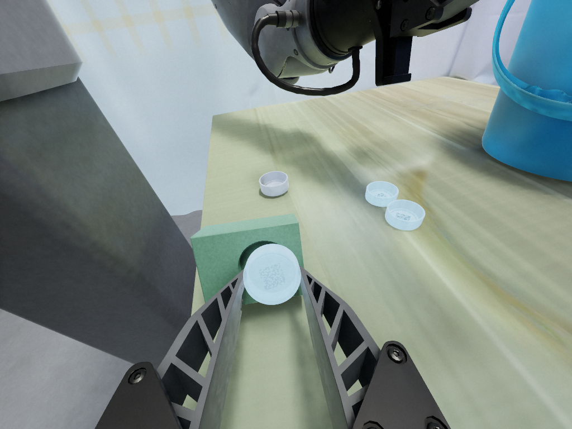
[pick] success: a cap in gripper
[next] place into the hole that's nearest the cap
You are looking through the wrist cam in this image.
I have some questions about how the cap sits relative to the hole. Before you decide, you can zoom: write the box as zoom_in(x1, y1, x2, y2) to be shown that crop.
zoom_in(220, 200, 360, 340)
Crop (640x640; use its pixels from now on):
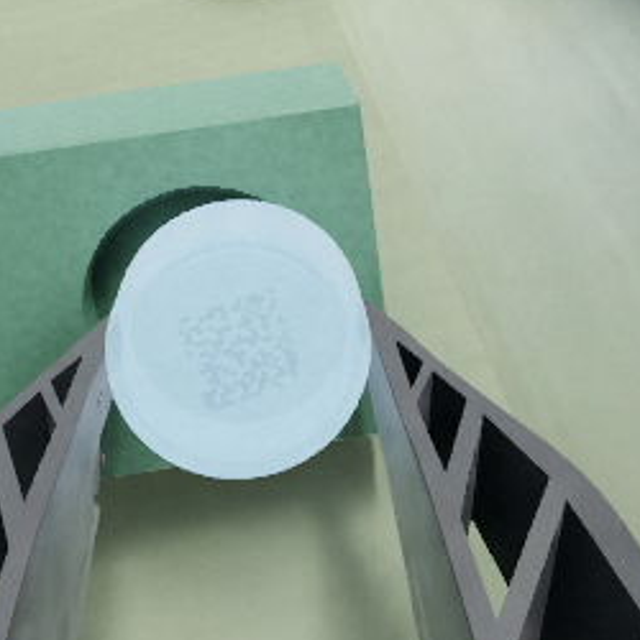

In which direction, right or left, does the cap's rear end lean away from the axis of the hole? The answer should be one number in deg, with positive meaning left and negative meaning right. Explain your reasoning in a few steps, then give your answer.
Leading end at (240, 318)
10 mm back along its center line: (239, 349)
If it were straight, that would be at (240, 354)
The difference has a component of 1.7 px left
At about 8.18 px/mm, that's 1.7 / 8.18 = 0.2 mm
Its rear end leans asin(0.2 / 10) = 1° that way, so its leading end points right
So: 1

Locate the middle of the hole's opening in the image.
(204, 301)

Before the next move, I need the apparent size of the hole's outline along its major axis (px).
242 px

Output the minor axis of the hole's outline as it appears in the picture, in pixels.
224 px

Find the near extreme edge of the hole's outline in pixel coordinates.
(207, 186)

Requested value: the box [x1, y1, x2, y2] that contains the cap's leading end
[116, 199, 361, 433]

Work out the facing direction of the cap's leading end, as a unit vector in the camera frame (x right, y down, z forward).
[-0.05, -0.12, 0.99]

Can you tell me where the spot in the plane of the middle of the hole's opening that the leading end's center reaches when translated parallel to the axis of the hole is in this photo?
(239, 301)
